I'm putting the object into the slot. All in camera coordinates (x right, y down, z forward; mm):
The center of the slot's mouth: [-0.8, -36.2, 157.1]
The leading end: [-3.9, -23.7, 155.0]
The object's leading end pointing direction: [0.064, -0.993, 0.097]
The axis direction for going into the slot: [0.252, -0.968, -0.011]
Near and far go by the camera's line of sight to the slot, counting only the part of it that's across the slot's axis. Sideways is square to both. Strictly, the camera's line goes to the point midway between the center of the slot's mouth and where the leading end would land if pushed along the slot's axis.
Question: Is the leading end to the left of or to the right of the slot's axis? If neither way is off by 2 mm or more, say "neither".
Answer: neither

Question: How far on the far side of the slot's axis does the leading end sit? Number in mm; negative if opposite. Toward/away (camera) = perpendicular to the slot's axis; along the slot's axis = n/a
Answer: -2.2

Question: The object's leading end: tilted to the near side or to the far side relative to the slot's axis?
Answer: far side

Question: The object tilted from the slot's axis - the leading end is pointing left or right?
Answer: left
